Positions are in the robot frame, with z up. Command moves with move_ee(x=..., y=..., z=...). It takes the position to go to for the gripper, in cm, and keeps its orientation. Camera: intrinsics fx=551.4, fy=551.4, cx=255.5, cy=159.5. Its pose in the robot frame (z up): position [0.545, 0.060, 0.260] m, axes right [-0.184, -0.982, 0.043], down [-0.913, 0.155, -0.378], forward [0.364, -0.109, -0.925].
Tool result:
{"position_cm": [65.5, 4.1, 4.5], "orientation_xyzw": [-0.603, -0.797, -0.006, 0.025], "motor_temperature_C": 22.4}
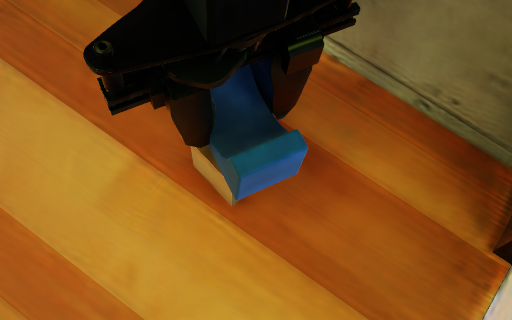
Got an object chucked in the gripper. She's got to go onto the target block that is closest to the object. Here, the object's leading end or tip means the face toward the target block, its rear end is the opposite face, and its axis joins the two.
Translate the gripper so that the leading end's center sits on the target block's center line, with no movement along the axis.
move_ee(x=65.2, y=4.2, z=4.5)
